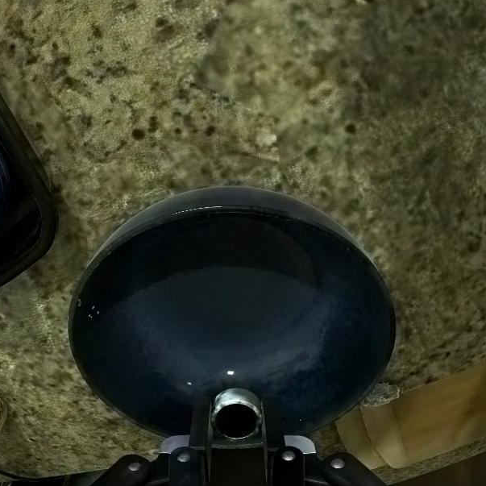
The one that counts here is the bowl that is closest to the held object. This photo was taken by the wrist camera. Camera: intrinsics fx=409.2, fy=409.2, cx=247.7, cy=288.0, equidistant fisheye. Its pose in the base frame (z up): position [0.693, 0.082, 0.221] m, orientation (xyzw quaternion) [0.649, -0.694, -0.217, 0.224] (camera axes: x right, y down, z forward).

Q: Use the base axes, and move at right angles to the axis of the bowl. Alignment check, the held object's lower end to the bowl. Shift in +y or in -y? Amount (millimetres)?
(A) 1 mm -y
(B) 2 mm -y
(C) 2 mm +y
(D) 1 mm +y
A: C

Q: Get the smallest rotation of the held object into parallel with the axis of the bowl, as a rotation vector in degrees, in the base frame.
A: [-1, -20, 0]

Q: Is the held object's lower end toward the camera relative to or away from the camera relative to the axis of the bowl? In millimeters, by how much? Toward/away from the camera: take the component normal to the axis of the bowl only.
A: Away, 1 mm

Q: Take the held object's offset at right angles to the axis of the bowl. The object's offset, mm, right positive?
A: 2 mm

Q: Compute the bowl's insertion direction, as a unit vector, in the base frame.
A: [0.00, 0.00, -1.00]

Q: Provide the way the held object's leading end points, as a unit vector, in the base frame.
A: [-0.34, 0.01, -0.94]

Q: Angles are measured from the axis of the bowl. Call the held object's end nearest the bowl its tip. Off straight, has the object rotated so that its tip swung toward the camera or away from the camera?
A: Away from the camera

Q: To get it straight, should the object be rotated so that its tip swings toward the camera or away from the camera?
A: Toward the camera

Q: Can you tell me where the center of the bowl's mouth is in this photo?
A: (231, 362)

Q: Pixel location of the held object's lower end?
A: (236, 408)

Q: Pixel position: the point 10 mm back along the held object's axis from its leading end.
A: (236, 420)

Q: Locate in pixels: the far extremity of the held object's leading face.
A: (236, 428)

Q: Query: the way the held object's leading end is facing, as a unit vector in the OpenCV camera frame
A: [-0.02, -0.28, 0.96]

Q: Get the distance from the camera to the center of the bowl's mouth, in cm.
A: 21.7 cm

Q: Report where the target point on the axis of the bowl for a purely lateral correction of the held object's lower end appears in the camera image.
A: (231, 408)

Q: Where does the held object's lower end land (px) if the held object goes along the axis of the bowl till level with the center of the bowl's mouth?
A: (236, 362)
